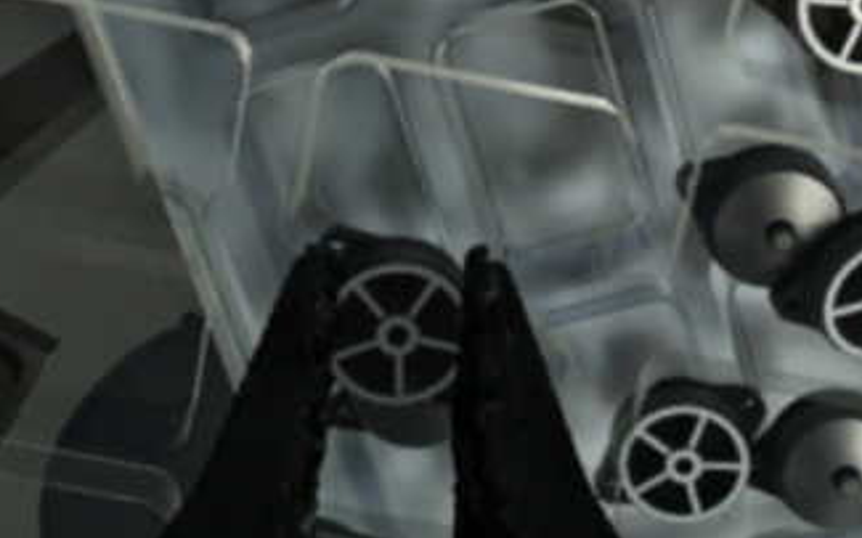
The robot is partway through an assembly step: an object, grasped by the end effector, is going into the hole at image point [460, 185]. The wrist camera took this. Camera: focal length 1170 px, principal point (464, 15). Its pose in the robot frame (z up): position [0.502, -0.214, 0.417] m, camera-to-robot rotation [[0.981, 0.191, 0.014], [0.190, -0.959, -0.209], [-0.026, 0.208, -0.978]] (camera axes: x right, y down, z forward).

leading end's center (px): (396, 311)
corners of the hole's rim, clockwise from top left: (313, 52), (648, 117), (602, 312), (279, 250)
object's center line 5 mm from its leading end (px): (397, 329)
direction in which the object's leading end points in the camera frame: [-0.08, -0.18, 0.98]
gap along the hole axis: 9 mm
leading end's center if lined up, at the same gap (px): (458, 210)
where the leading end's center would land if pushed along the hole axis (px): (401, 280)
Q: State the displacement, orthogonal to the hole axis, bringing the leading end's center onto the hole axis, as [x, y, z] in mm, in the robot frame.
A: [4.9, 14.2, 0.0]
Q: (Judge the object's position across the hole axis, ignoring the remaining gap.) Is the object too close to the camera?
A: No.
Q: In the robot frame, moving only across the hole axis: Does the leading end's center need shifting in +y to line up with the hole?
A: yes
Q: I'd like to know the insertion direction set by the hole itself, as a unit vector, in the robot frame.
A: [0.00, 0.00, -1.00]
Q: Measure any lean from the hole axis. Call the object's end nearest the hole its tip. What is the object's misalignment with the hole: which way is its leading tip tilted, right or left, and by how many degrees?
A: Left, 6 degrees
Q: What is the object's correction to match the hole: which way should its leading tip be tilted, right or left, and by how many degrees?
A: Right, 6 degrees
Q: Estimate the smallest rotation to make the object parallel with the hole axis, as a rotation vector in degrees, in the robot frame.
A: [3, -6, 0]
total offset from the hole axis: 15 mm
